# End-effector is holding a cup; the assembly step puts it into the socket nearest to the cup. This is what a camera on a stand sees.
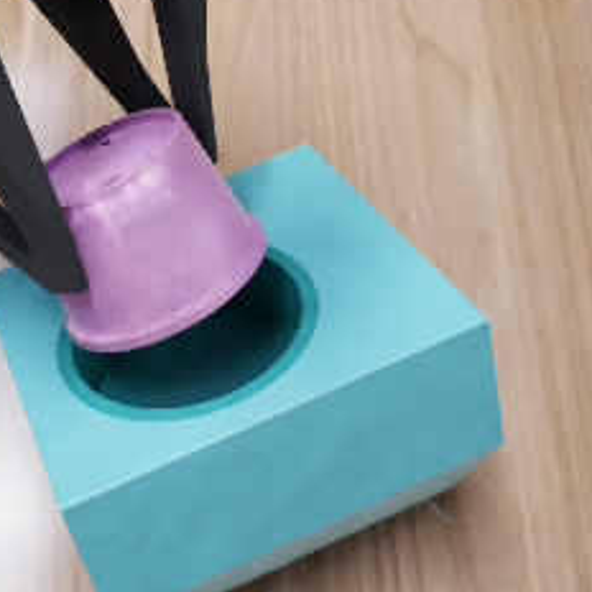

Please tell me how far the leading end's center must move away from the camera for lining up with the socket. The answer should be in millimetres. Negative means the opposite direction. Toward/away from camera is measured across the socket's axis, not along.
-6
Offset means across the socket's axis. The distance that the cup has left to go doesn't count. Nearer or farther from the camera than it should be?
farther
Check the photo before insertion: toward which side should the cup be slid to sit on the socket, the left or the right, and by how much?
The right, 1 mm
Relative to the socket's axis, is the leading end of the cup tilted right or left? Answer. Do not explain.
Right
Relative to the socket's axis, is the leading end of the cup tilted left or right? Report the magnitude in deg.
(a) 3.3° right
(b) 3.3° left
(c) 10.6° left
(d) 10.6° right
d
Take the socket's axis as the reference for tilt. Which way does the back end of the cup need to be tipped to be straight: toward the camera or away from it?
The back end needs to be tipped toward the camera.
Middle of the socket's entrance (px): (184, 321)
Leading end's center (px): (166, 281)
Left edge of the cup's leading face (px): (70, 331)
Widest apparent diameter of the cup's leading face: 220 px
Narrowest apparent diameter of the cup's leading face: 94 px
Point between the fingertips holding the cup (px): (139, 226)
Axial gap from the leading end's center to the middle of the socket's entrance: 11 mm
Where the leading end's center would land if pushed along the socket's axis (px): (175, 310)
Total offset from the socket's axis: 6 mm
